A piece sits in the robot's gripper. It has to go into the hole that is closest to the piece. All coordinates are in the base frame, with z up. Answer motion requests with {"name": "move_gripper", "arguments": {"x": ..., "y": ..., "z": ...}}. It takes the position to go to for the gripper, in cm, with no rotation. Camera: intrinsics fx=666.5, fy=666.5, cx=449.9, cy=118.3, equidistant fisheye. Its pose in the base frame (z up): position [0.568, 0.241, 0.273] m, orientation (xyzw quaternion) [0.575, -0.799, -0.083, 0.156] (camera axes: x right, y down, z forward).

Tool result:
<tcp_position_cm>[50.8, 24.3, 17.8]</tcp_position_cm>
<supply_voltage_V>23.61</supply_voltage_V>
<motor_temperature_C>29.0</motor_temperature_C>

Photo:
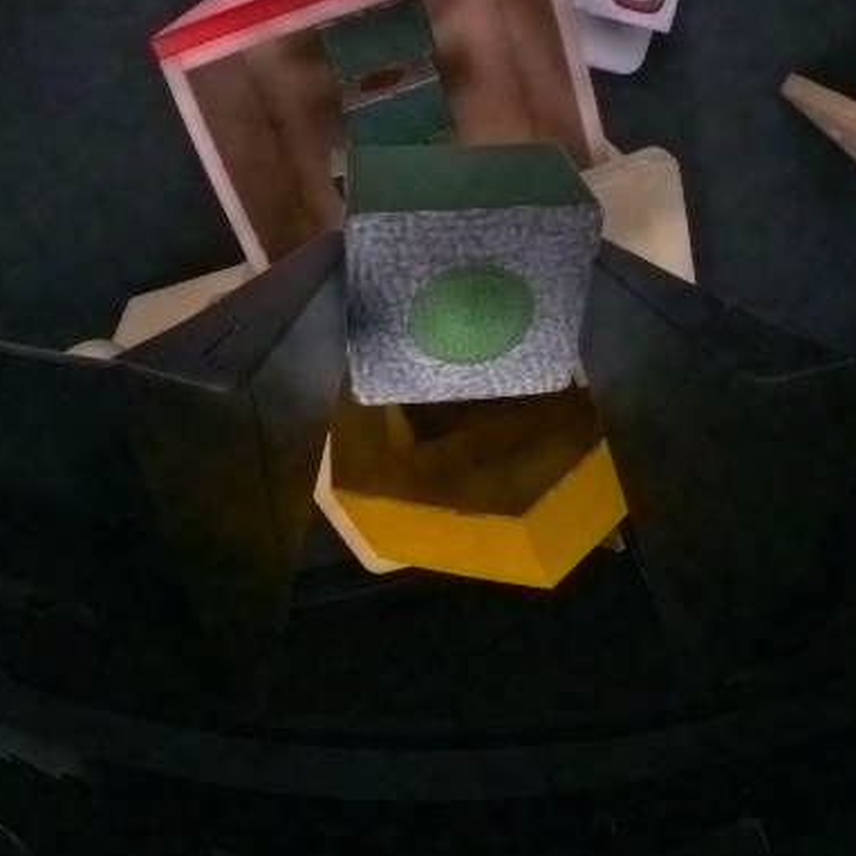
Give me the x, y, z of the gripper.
[50.8, 24.3, 17.8]

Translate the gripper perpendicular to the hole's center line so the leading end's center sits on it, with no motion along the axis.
{"name": "move_gripper", "arguments": {"x": 50.8, "y": 24.1, "z": 16.7}}
